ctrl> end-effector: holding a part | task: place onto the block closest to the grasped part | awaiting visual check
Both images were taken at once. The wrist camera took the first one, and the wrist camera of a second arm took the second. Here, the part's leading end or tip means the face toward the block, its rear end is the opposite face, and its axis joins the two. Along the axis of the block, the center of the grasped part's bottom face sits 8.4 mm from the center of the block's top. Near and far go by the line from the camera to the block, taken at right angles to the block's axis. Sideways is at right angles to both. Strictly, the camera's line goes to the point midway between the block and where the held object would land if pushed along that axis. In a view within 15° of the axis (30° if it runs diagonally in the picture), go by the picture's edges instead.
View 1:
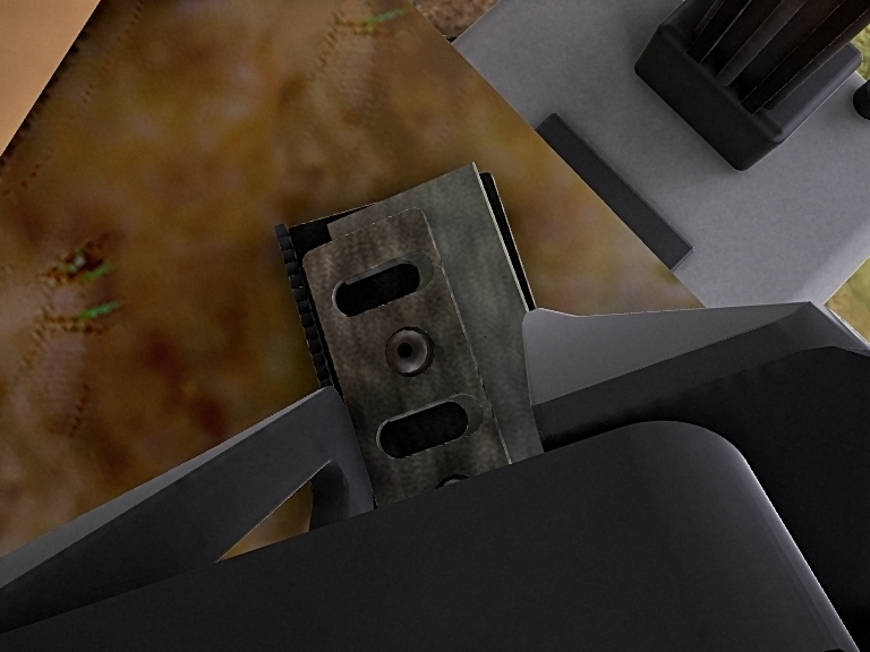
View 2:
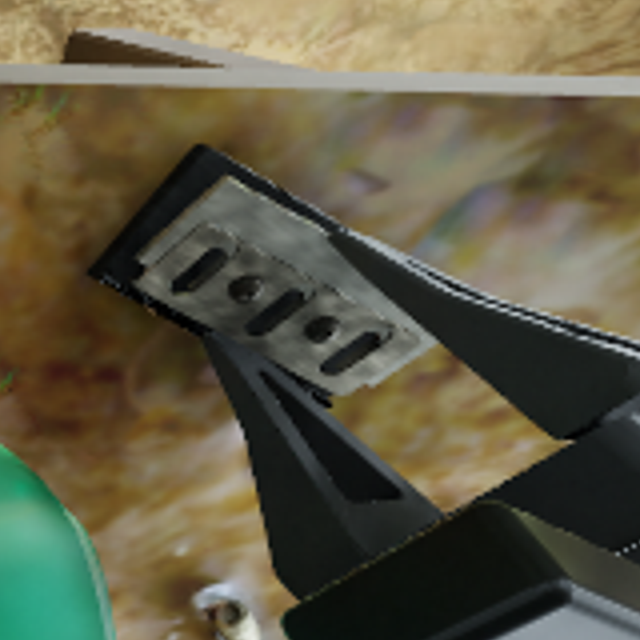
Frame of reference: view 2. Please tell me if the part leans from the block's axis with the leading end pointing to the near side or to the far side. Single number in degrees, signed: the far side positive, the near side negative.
4
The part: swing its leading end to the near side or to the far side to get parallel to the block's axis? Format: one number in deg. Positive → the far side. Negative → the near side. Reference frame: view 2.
-4
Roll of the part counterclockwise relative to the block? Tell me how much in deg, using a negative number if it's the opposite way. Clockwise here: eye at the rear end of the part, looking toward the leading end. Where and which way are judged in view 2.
0
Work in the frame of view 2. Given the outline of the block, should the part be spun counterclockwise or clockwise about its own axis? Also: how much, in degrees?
0°
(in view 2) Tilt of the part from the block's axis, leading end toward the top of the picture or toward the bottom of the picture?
Up
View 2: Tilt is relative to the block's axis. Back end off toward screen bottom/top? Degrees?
Toward screen bottom, 16°
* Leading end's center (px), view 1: (459, 417)
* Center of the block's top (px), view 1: (453, 420)
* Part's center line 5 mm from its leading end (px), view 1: (453, 418)
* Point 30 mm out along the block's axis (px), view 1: (467, 416)
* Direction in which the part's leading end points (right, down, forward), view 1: [0.25, 0.12, 0.96]
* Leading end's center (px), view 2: (289, 290)
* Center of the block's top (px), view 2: (268, 282)
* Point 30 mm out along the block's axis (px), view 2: (342, 320)
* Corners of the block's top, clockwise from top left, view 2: (206, 146), (448, 281), (325, 404), (92, 283)
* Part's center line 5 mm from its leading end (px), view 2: (295, 300)
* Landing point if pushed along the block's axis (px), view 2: (269, 280)
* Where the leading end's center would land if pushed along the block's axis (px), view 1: (456, 418)
